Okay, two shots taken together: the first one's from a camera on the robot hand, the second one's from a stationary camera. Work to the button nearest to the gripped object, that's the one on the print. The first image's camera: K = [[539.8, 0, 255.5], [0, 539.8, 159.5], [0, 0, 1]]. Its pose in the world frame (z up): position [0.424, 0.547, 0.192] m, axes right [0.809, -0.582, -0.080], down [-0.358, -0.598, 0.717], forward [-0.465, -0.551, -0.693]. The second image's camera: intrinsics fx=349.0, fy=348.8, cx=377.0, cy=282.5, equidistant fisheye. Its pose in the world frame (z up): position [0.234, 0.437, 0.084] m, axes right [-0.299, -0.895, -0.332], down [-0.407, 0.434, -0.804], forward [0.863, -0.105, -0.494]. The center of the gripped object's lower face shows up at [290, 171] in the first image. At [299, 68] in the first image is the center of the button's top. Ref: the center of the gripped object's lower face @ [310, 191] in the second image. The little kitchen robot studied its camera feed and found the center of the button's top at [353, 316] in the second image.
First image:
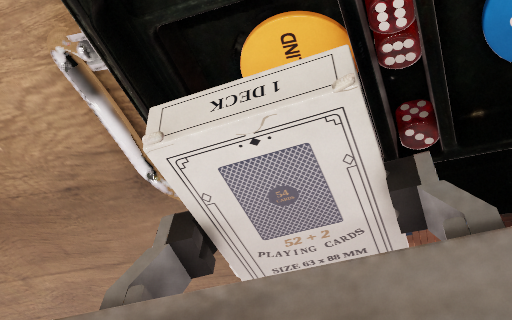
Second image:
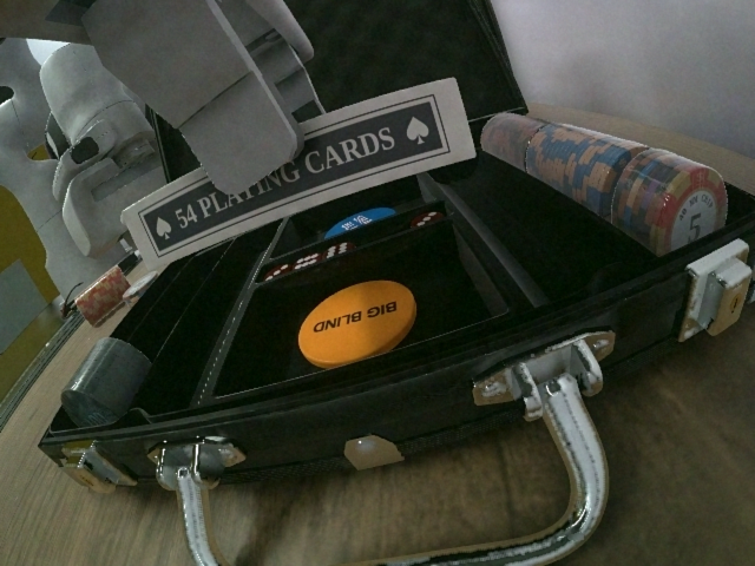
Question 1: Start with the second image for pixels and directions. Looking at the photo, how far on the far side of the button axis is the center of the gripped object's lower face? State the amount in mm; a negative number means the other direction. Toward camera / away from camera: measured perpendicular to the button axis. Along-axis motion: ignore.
-4.7

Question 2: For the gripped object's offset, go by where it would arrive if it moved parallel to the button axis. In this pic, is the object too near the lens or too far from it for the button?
Too near

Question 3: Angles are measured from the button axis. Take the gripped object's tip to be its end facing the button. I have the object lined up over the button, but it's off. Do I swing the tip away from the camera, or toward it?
Away from the camera.

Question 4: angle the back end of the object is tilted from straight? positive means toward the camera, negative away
-5°

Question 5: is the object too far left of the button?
no

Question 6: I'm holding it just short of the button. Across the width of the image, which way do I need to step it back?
To the left.

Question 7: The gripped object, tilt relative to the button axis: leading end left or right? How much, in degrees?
Left, 3°

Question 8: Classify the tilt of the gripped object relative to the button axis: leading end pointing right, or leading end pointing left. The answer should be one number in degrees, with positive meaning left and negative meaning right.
3

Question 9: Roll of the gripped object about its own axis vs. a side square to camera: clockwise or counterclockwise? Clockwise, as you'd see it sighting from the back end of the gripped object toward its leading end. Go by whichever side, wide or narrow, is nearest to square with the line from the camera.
Clockwise
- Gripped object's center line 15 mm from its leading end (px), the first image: [293, 204]
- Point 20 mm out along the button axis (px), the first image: [297, 99]
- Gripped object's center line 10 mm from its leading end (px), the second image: [299, 162]
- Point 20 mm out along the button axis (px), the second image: [333, 274]
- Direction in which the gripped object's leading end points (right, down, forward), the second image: [0.30, 0.86, 0.41]
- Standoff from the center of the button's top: 52.1 mm
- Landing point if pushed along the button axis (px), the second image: [367, 317]
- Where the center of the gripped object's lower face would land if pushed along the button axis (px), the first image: [295, 80]

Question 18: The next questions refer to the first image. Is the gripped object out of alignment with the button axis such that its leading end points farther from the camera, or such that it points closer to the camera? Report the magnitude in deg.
0°
